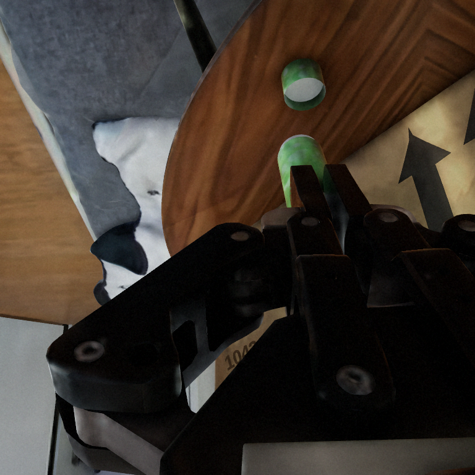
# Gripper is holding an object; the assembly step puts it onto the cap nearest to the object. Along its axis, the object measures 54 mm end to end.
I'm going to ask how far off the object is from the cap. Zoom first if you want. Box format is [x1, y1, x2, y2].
[210, 40, 390, 220]
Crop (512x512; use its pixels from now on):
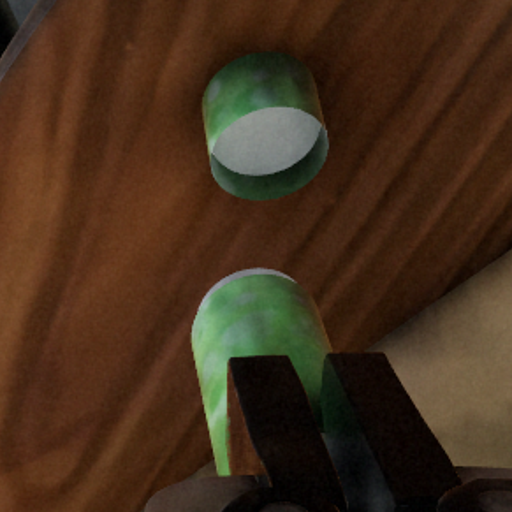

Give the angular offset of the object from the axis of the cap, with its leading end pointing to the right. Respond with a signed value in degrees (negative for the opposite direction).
-4

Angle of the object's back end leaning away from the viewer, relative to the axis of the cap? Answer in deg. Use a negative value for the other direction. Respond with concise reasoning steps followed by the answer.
Leading end at (251, 316)
10 mm back along its center line: (261, 352)
If it were straight, that would be at (260, 370)
The difference has a component of 14.4 px toward the viewer
At about 4.69 px/mm, that's 14.4 / 4.69 = 3.1 mm
Its back end leans asin(3.1 / 10) = 18° that way, so its leading end points away from the viewer
Answer: -18

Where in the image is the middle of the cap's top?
(265, 134)

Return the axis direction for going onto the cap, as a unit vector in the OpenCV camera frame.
[-0.06, -0.84, 0.54]

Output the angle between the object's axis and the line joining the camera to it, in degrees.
31

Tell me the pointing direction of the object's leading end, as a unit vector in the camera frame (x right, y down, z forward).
[-0.05, -0.63, 0.78]

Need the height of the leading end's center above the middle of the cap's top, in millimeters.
36.1

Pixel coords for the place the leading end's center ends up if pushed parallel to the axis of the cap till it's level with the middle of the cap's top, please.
(222, 143)
